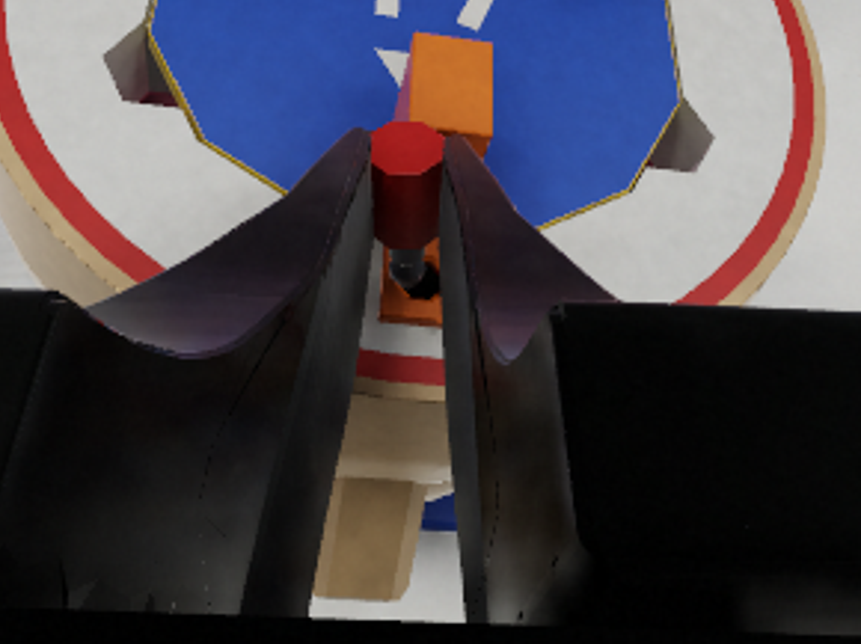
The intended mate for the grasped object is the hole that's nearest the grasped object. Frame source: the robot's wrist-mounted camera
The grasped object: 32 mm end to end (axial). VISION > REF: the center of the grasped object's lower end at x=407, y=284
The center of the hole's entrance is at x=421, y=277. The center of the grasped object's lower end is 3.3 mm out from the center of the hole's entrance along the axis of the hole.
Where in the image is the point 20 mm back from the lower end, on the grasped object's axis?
x=406, y=201

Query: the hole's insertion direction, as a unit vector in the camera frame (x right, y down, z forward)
[-0.20, 0.53, 0.82]

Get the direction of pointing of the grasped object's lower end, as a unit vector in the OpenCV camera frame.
[-0.03, 0.73, 0.68]

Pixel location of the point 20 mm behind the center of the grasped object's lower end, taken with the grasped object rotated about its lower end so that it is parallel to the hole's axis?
x=428, y=227

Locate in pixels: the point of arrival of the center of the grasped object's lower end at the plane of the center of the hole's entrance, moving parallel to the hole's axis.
x=404, y=293

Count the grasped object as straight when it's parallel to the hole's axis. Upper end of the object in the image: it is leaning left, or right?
left

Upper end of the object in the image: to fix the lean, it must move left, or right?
right

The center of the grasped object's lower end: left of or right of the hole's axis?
Left

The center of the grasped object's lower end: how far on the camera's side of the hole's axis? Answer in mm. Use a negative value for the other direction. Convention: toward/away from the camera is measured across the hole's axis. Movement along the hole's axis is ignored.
4.0

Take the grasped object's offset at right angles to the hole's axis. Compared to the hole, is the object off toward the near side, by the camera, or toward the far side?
Toward the near side, 4.0 mm.

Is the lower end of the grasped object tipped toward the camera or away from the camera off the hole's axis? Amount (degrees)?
Toward, 11 deg
